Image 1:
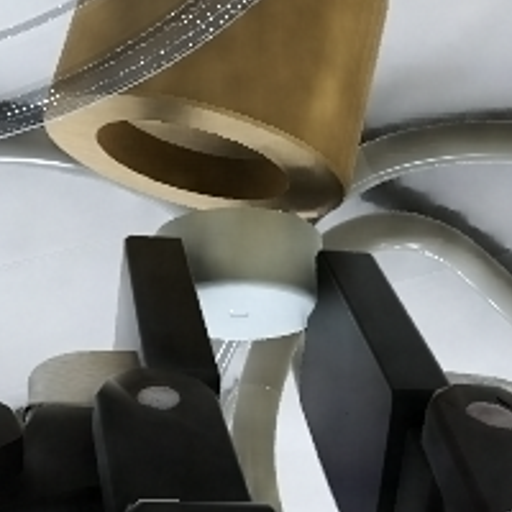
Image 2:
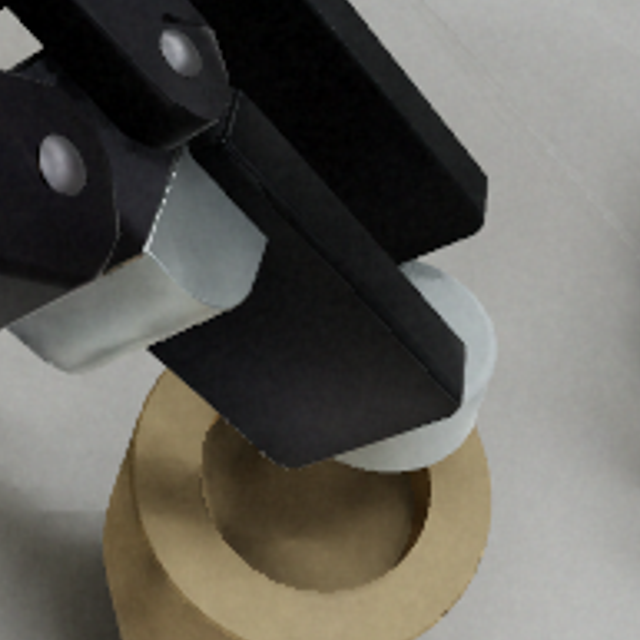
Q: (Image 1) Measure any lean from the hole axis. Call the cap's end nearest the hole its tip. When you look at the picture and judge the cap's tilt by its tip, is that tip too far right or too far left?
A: The tip is too far left.

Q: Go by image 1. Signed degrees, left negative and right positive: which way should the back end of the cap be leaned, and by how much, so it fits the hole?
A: -14°

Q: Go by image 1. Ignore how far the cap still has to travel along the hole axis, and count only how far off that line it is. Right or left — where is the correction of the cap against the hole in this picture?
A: Left

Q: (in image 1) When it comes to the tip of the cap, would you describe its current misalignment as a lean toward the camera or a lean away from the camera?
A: Away

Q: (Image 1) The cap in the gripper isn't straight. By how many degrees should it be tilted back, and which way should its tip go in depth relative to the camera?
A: 8°, tip toward the camera

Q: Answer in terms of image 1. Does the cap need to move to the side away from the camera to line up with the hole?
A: No
